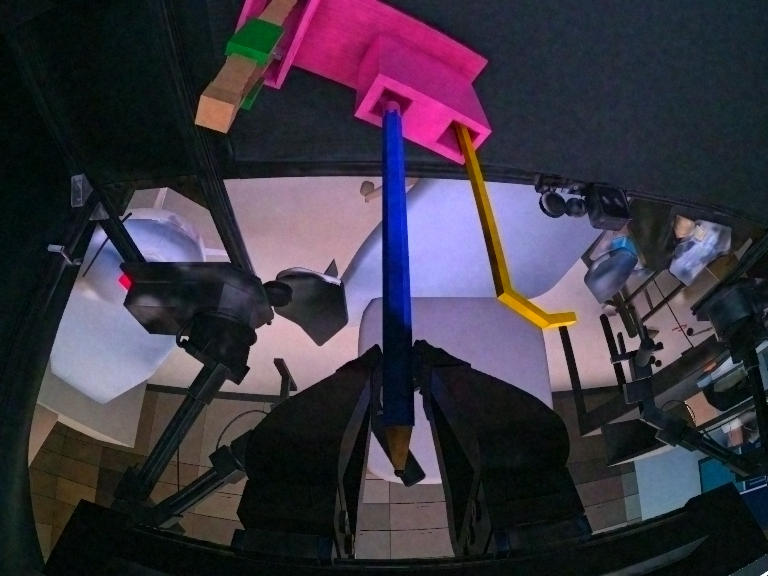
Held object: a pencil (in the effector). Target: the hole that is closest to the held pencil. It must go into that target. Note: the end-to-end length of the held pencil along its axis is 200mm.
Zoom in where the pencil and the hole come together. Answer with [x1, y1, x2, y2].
[350, 70, 450, 170]
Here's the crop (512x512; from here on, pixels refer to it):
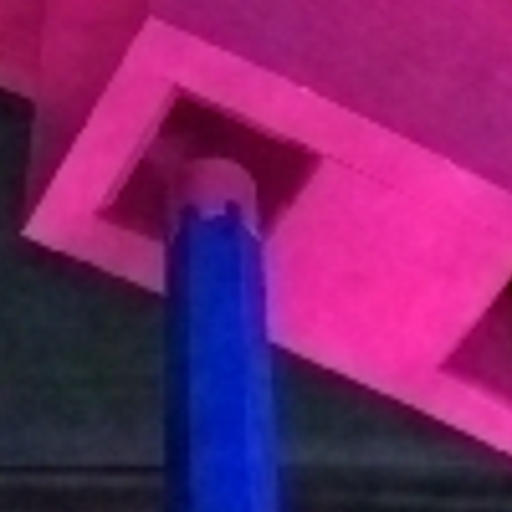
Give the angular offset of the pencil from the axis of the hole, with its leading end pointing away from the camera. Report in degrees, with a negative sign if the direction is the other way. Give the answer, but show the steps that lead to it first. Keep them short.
Leading end at (212, 188)
50 mm back along its center line: (220, 457)
If it were straight, that would be at (224, 423)
The difference has a component of 34.6 px away from the camera
At about 7.83 px/mm, that's 34.6 / 7.83 = 4.4 mm
Its back end leans asin(4.4 / 50) = 5° that way, so its leading end points toward the camera
Answer: -5
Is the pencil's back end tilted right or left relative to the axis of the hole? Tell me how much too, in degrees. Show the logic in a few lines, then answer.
Leading end at (212, 188)
50 mm back along its center line: (220, 457)
If it were straight, that would be at (224, 423)
The difference has a component of 5.4 px left
At about 9.89 px/mm, that's 5.4 / 9.89 = 0.5 mm
Its back end leans asin(0.5 / 50) = 1° that way, so its leading end points right
Answer: left, 1°
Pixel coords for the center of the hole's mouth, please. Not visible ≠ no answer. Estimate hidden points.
(208, 184)
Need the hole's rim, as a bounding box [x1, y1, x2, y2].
[97, 87, 321, 276]
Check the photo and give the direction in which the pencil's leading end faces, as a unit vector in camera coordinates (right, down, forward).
[0.00, -0.88, 0.48]
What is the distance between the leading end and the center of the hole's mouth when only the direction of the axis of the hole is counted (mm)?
1.2 mm
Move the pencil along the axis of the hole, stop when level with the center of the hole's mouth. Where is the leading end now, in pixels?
(211, 183)
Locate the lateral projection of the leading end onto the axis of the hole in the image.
(208, 189)
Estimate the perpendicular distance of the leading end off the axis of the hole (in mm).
0.4 mm
